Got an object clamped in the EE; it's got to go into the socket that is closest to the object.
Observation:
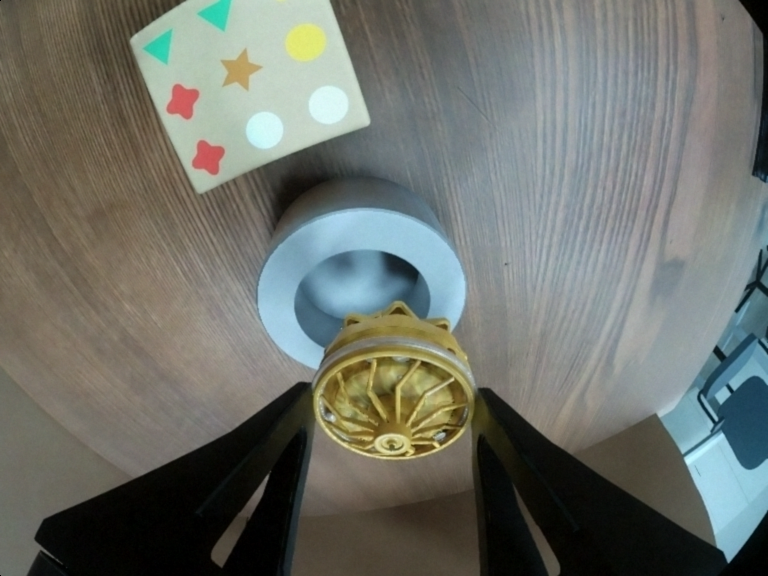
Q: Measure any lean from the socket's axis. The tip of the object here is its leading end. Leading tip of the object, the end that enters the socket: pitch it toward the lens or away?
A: Toward the lens

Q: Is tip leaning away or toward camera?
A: away

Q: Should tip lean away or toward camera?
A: toward

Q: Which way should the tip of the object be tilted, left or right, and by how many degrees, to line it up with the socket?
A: Left, 8 degrees

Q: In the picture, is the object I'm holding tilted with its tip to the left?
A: No

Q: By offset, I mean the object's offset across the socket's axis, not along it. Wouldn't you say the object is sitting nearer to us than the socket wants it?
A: No

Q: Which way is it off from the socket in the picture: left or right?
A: Right

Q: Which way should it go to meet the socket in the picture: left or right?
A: Left

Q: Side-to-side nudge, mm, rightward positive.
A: -9.0 mm
